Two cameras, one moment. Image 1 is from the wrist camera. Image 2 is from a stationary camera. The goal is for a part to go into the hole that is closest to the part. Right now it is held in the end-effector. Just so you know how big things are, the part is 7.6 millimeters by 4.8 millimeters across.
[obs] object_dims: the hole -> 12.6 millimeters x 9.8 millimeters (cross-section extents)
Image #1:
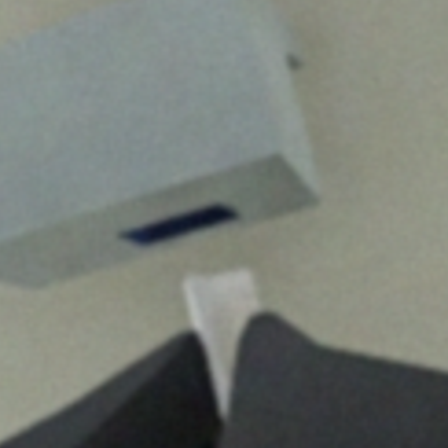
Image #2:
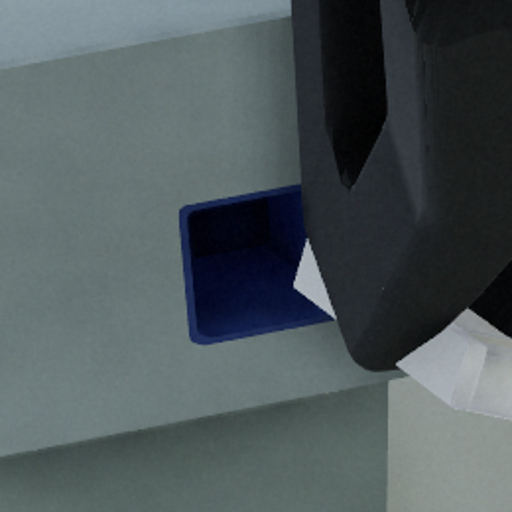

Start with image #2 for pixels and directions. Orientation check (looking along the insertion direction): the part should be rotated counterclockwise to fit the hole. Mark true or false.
True
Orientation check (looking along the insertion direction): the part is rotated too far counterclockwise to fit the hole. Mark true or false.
False
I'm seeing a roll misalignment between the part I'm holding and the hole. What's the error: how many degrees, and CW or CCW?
22° CW
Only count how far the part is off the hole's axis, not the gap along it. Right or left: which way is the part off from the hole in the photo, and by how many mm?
Right, 3.0 mm
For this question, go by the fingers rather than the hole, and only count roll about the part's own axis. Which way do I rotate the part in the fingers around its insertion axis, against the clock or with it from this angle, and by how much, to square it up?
Against the clock, 16°
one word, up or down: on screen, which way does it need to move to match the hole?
down
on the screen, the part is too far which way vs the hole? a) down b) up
b
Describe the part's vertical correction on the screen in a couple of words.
Move it down
